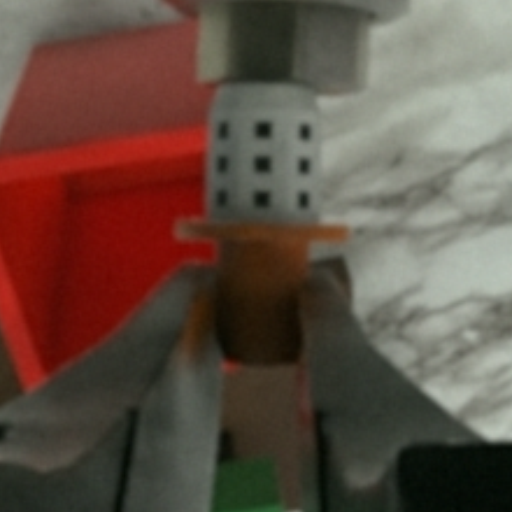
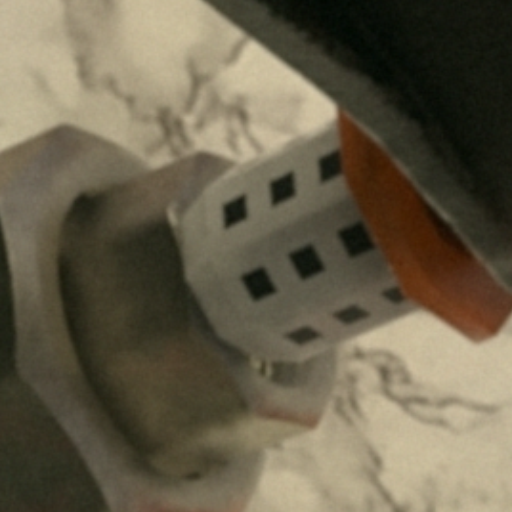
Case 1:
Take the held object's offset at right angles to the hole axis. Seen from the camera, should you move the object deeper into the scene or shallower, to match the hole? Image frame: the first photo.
Deeper
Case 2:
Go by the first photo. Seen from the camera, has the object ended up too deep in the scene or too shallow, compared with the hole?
Too shallow
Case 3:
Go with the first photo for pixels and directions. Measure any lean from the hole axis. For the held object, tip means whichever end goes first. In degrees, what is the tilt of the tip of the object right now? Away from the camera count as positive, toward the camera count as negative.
+3°
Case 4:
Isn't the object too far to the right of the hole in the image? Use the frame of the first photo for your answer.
No
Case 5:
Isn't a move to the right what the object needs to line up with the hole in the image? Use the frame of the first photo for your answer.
Yes
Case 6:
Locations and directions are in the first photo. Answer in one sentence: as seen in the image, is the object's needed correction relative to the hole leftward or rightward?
Its needed correction is rightward.
